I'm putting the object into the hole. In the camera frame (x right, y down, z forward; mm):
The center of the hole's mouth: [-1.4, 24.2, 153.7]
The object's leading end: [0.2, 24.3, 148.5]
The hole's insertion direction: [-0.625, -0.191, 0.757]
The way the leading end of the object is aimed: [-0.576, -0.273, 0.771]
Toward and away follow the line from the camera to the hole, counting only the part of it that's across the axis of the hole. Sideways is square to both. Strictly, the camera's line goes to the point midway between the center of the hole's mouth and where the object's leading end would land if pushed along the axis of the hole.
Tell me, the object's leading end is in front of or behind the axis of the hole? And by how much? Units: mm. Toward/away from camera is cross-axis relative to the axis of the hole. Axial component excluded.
In front, 2.2 mm

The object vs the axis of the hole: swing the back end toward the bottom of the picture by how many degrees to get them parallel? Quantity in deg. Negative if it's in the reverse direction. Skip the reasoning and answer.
-6

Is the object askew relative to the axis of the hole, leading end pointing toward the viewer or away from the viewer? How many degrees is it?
0°
